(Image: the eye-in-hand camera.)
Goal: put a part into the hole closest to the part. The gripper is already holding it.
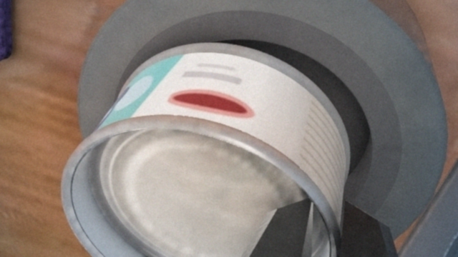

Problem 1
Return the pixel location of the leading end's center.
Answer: [228, 146]
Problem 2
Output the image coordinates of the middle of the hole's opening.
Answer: [249, 150]
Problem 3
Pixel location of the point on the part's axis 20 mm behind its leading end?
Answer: [208, 198]
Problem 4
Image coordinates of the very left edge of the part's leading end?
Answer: [117, 108]
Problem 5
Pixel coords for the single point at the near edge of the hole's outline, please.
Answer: [285, 46]
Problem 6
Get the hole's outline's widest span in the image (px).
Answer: 240
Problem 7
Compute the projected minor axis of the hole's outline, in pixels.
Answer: 192
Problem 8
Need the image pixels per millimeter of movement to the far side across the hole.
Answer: 2.8
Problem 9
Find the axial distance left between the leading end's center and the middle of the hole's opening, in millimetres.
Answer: 4
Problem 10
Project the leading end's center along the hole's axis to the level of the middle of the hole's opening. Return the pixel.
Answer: [231, 139]
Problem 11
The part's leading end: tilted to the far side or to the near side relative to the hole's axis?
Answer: Near side
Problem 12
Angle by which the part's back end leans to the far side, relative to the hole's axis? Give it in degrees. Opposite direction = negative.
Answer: +5
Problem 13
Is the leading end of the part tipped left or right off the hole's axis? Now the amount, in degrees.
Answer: 1 degree right
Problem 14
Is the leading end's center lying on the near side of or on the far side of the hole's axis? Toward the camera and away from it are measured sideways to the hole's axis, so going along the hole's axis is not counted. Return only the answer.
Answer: Near side
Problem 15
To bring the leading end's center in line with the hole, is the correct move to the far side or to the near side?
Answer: Far side
